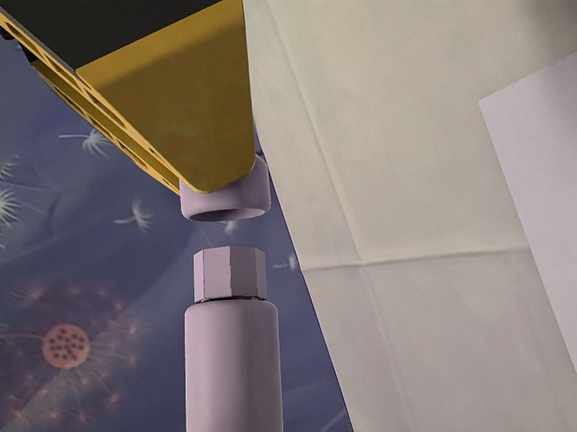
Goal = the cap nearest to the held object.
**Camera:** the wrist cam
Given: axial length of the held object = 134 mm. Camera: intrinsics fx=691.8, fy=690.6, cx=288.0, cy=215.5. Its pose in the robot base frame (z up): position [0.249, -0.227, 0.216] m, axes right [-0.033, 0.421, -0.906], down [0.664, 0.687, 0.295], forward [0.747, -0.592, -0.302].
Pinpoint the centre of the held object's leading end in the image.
(229, 253)
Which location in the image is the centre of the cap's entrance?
(227, 215)
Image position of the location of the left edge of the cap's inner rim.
(188, 218)
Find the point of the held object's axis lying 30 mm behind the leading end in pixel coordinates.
(233, 382)
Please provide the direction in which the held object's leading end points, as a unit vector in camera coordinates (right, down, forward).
[-0.05, -0.96, 0.26]
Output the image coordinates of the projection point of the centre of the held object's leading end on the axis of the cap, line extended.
(230, 254)
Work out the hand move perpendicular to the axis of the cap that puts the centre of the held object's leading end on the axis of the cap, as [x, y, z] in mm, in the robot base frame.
[0.5, -0.2, -0.3]
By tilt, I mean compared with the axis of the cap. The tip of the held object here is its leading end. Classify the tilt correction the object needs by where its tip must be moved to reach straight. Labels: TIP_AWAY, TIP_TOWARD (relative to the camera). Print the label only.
TIP_TOWARD
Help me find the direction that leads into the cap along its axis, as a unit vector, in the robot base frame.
[-0.54, -0.80, -0.25]
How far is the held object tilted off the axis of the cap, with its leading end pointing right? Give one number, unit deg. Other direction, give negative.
3
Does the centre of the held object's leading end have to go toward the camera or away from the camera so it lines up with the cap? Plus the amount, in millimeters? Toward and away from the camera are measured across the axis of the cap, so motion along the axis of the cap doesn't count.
Away, 0.6 mm
